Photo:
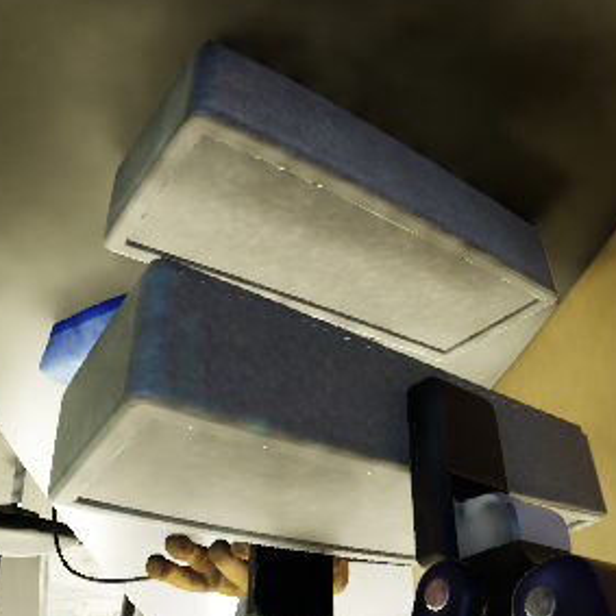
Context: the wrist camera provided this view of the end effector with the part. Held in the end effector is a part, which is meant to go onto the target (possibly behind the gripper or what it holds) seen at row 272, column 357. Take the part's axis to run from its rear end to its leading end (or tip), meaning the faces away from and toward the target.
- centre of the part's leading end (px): (356, 410)
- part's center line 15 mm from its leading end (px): (362, 468)
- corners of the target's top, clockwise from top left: (194, 105), (565, 298), (444, 364), (96, 248)
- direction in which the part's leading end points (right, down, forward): [-0.08, -0.83, 0.55]
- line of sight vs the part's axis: 62 degrees
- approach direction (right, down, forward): [-0.08, -0.88, 0.46]
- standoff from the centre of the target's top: 3.99 cm
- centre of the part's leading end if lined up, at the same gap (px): (371, 409)

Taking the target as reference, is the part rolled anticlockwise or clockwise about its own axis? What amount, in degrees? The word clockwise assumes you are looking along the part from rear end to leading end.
0 degrees

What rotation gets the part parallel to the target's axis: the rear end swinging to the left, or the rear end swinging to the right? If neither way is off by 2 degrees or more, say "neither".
neither

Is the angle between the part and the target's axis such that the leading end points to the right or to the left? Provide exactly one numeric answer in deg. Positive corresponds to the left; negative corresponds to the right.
0

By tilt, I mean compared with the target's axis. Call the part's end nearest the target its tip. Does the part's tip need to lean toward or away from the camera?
It needs to lean toward the camera.

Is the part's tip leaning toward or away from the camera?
It's leaning away from the camera.
